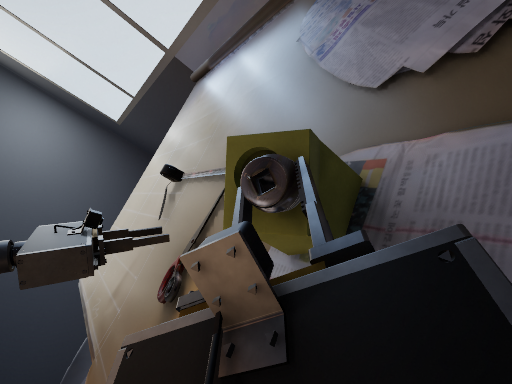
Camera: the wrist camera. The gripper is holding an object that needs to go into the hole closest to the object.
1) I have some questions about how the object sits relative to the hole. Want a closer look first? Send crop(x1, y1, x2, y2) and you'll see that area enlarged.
crop(200, 100, 380, 280)
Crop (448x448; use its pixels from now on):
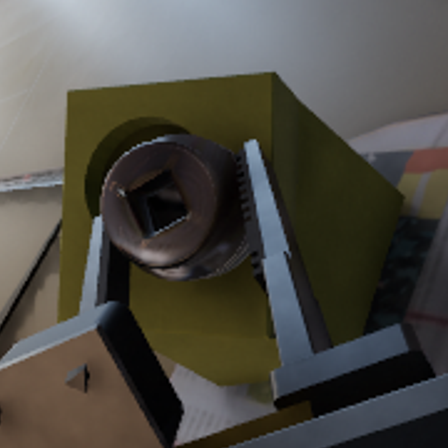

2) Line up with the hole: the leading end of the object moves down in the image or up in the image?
Up

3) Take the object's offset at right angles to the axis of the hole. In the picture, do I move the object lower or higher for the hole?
Move it higher in the picture.

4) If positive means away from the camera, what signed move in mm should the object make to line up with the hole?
+22.6 mm

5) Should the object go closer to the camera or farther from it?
Farther

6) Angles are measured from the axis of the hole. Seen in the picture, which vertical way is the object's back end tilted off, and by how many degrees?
Down, 3°

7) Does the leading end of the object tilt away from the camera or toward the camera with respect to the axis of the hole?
Away

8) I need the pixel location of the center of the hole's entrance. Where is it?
(143, 183)

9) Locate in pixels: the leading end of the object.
(198, 210)

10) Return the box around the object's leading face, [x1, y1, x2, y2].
[136, 143, 265, 278]

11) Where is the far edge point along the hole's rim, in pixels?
(88, 164)

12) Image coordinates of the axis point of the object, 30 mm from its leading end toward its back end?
(167, 205)

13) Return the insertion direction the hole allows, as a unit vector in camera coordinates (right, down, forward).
[0.41, 0.08, 0.91]

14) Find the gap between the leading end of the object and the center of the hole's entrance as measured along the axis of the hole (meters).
0.0025 m

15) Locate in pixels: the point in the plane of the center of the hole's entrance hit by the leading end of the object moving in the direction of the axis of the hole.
(201, 211)

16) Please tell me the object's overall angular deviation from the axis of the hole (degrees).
4°
